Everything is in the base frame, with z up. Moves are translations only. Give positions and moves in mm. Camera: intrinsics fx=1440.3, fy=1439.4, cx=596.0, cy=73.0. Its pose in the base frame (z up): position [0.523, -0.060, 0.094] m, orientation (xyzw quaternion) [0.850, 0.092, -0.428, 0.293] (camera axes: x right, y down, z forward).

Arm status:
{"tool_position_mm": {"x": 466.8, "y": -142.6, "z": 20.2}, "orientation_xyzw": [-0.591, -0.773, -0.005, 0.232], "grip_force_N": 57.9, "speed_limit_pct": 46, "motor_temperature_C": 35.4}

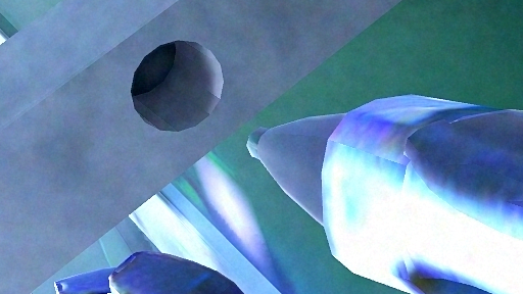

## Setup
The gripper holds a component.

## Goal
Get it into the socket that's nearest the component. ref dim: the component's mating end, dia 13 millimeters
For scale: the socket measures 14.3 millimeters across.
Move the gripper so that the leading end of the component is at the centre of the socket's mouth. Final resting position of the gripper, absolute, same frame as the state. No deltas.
{"x": 434.5, "y": -150.6, "z": 19.1}
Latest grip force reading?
57.9 N
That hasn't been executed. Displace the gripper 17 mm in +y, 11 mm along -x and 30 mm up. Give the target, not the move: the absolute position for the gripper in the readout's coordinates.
{"x": 455.8, "y": -125.6, "z": 50.2}
